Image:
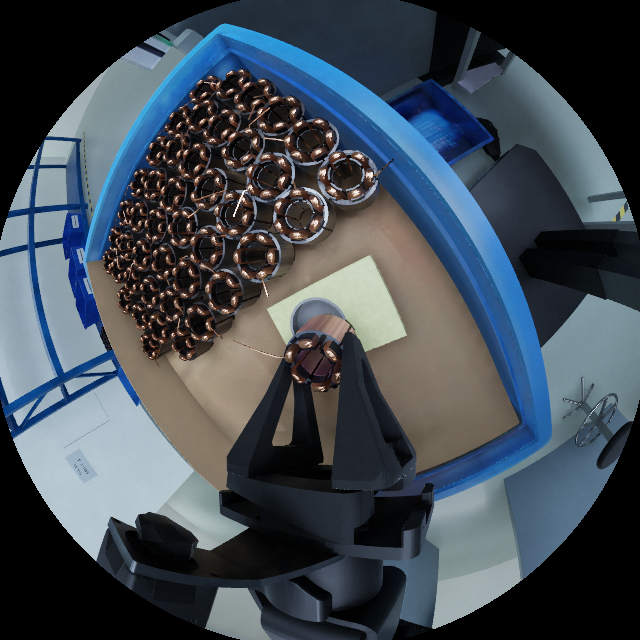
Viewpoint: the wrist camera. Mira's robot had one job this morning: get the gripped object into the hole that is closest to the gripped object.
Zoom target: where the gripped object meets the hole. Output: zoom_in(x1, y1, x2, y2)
zoom_in(280, 260, 420, 400)
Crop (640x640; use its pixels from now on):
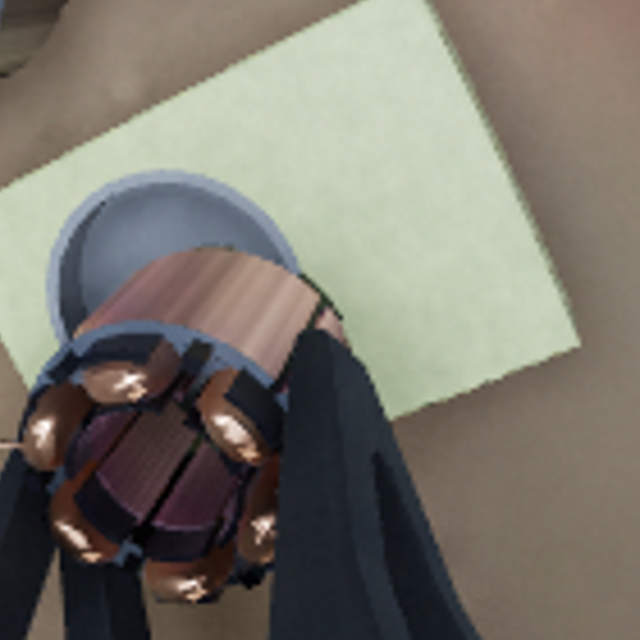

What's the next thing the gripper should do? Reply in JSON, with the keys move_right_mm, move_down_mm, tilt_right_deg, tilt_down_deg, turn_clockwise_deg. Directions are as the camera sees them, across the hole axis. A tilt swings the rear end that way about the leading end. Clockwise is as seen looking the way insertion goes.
{"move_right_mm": -13.6, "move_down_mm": -2.0, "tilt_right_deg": 3, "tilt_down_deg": -6, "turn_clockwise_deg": 0}
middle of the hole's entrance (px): (172, 305)
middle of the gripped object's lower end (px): (234, 359)
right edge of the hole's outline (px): (295, 316)
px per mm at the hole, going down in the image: 6.0
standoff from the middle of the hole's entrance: 14.6 mm
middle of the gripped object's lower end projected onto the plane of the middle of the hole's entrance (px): (257, 325)
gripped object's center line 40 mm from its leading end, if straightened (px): (146, 493)
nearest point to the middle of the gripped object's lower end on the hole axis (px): (143, 336)
